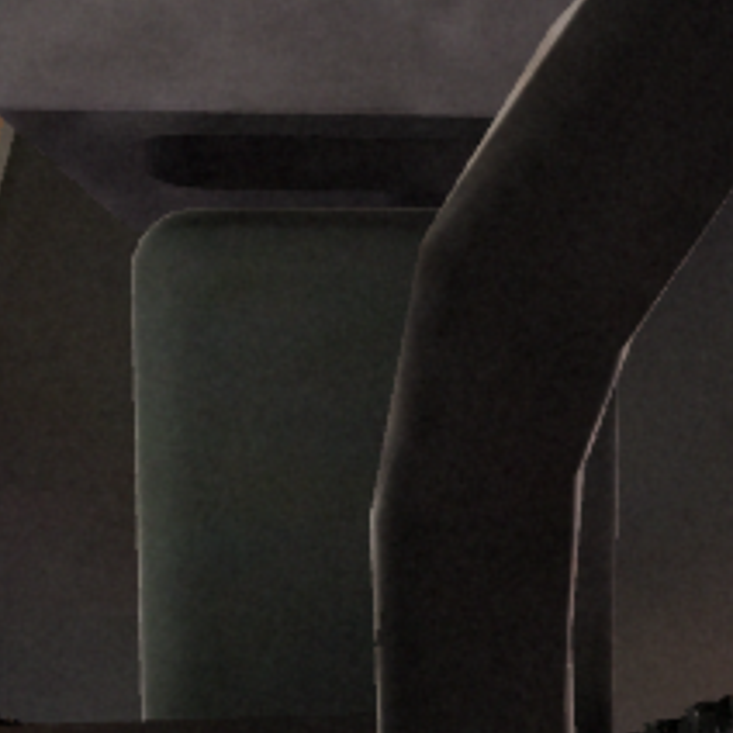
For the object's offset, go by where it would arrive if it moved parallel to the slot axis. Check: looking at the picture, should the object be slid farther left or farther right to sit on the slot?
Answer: Farther right
